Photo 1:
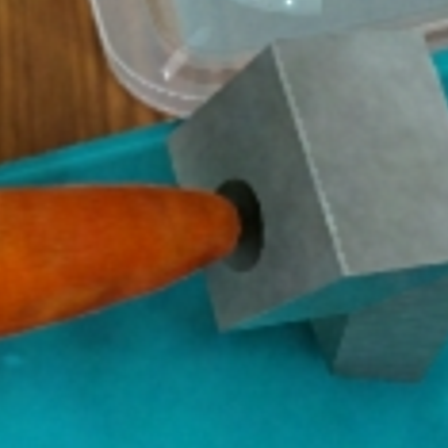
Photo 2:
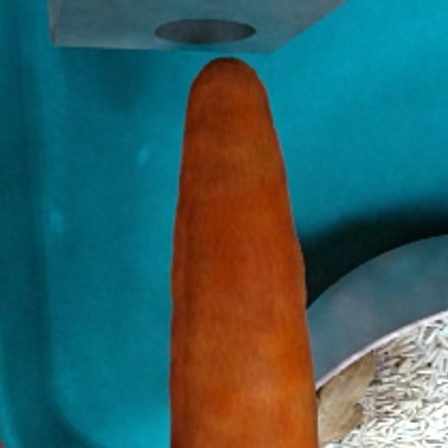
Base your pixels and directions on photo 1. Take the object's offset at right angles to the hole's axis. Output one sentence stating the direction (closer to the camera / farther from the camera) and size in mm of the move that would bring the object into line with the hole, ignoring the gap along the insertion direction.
Move it 5.5 mm farther from the camera.
